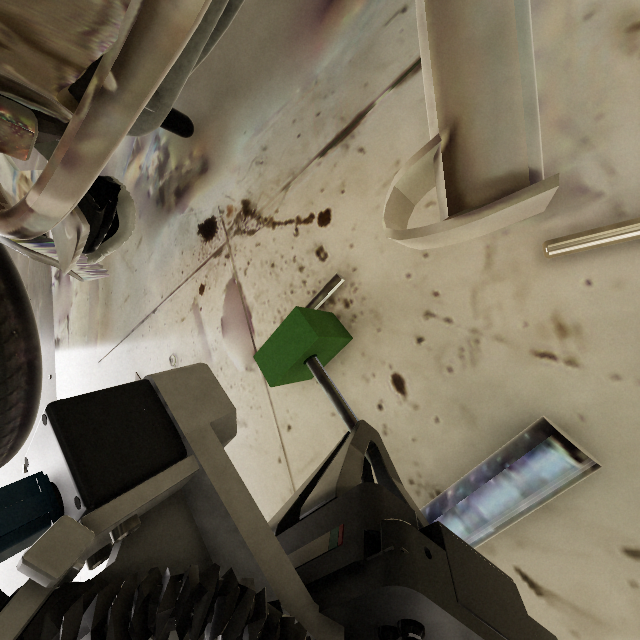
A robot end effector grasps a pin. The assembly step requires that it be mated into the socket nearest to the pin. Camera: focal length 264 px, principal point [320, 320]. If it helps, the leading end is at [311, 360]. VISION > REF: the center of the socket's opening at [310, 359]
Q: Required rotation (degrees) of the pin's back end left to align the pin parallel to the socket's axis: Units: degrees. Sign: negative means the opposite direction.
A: -1

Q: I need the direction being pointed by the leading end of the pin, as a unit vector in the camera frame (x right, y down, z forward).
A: [-0.54, -0.73, 0.42]

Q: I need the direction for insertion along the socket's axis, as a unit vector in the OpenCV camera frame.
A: [-0.55, -0.72, 0.42]

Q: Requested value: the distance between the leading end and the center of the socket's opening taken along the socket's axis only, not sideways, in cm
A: 0.11 cm

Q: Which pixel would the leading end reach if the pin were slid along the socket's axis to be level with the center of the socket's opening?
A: [310, 359]
